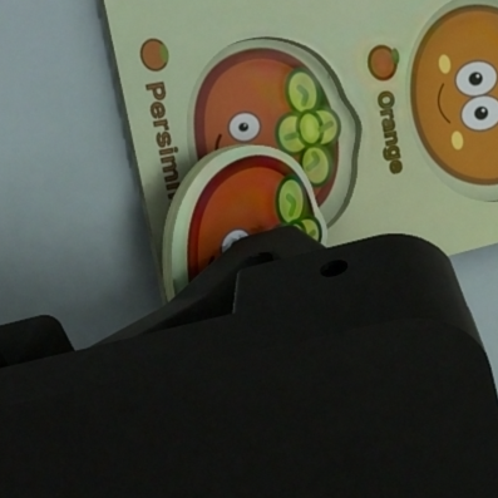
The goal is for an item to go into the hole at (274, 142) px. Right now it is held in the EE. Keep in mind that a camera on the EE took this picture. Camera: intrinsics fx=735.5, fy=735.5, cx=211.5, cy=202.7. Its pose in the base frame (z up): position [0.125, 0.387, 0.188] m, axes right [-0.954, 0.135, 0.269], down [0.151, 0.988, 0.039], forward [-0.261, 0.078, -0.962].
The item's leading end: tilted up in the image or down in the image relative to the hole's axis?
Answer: Up

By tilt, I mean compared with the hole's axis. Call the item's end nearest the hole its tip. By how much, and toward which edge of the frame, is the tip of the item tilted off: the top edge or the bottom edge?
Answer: 4.0° toward the top edge

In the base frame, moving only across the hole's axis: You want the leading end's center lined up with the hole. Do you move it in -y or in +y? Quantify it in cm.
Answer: 2.54 cm -y

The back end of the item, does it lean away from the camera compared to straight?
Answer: Yes

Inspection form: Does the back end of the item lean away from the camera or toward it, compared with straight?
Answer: The back end leans 21.3° away from the camera.

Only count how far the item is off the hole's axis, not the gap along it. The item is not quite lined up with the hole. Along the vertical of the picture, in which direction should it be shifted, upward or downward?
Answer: Upward

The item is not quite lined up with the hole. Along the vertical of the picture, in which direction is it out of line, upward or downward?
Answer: Downward

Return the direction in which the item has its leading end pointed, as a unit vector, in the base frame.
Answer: [0.34, -0.15, -0.93]

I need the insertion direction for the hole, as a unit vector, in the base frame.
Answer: [0.00, 0.00, -1.00]

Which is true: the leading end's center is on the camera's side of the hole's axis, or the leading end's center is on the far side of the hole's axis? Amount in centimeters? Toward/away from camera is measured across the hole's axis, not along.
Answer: 0.99 cm to the camera's side

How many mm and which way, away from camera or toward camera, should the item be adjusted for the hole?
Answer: 9.9 mm away from the camera.

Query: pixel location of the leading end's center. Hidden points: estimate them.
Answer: [245, 253]

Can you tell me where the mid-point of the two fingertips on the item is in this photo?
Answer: [276, 260]

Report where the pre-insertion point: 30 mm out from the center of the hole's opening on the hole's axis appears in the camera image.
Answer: [321, 136]

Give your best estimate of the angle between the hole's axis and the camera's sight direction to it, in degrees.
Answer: 20.6

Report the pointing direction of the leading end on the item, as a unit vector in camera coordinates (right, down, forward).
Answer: [-0.59, -0.13, 0.79]

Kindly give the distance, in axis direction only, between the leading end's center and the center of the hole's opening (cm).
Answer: 1.35

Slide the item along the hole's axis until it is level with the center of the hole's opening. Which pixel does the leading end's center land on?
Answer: [228, 248]

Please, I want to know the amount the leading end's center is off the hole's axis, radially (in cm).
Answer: 3.01
